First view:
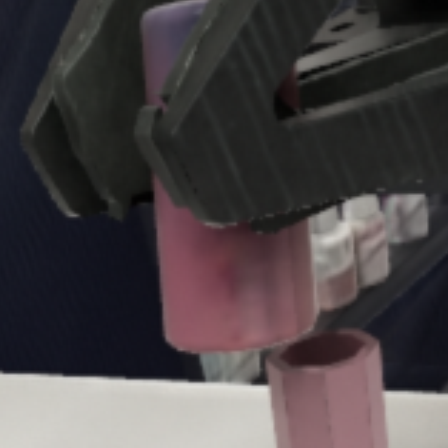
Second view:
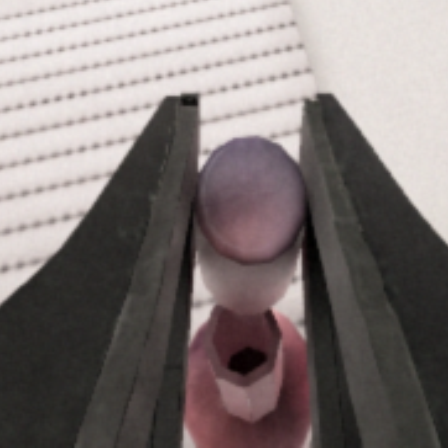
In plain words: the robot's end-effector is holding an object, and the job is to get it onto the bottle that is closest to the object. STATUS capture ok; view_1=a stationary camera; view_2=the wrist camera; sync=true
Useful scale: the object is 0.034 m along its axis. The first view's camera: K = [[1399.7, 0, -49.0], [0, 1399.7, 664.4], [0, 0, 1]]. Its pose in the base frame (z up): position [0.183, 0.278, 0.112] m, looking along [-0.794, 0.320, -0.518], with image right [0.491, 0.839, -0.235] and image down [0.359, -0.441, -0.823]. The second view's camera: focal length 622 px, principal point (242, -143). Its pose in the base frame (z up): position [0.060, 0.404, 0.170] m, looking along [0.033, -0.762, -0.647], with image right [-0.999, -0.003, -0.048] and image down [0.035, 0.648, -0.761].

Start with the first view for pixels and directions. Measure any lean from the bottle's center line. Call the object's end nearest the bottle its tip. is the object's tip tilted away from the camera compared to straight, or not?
no

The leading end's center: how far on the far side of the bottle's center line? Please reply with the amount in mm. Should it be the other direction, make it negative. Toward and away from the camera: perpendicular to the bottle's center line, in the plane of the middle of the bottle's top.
-5

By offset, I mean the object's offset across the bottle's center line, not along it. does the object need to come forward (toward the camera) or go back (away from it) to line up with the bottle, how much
back, 5 mm

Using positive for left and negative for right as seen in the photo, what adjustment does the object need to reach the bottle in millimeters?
-8 mm

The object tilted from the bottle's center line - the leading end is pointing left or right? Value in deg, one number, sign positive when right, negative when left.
-3

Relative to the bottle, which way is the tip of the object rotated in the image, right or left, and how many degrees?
Left, 3 degrees
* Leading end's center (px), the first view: (242, 334)
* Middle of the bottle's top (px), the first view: (321, 350)
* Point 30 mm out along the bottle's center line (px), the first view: (292, 72)
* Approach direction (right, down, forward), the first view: [0.24, 0.82, 0.52]
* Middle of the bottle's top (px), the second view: (242, 337)
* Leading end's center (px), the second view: (247, 253)
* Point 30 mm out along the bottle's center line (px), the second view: (230, 275)
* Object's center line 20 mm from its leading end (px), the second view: (249, 222)
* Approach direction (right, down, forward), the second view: [0.05, 0.76, 0.65]
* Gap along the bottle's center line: 5 mm
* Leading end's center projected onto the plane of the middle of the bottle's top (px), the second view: (248, 265)
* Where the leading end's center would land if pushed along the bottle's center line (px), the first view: (248, 381)

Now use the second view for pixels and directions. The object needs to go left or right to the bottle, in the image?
Left
